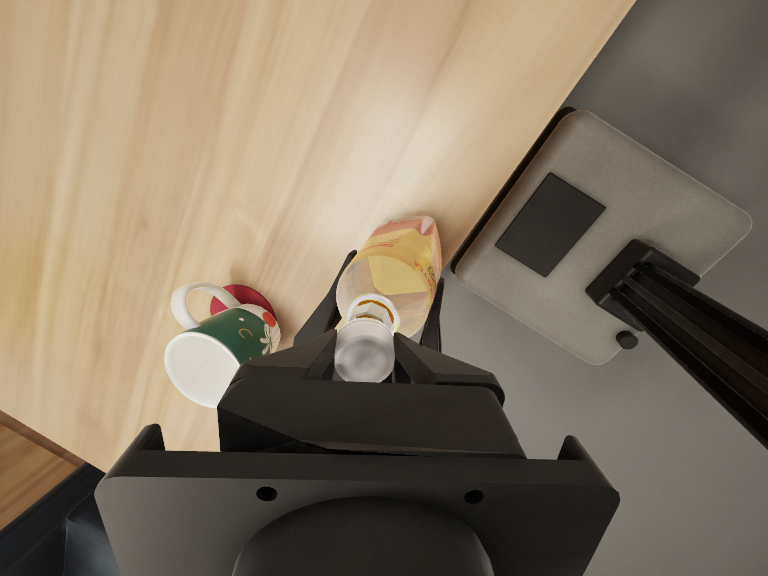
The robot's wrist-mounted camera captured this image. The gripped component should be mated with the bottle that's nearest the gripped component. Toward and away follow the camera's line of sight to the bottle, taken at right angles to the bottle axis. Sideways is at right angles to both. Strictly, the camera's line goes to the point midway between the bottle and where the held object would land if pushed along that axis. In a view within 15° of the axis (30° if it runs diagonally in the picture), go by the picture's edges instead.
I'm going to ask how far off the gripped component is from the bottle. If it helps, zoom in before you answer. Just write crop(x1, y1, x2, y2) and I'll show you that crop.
crop(310, 290, 410, 390)
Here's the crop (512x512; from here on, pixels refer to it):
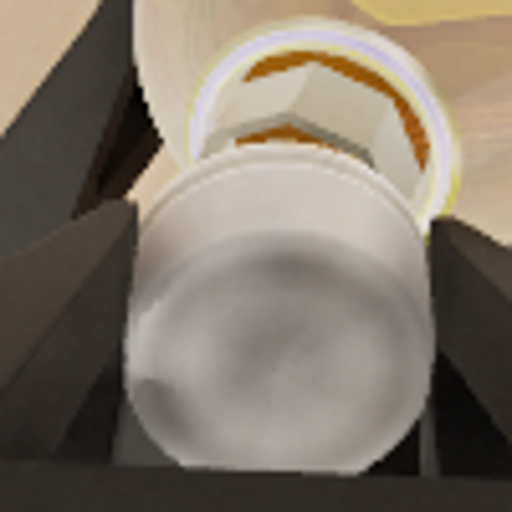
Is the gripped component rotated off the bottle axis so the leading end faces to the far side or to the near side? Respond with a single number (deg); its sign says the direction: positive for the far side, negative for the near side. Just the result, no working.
7
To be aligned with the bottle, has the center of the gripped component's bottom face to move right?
no
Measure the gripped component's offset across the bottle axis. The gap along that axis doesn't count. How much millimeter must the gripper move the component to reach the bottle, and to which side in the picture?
2.1 mm to the left
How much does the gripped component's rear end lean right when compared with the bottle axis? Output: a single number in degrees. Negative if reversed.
13
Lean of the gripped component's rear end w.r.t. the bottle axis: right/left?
right
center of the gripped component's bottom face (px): (278, 277)
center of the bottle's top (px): (288, 214)
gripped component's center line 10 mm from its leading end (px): (279, 333)
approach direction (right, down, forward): [0.20, -0.36, 0.91]
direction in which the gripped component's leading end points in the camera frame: [-0.06, -0.36, 0.93]
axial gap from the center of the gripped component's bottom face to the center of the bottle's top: 12.2 mm
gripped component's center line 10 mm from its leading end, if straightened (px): (252, 332)
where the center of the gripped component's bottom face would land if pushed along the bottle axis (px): (307, 218)
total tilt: 15°
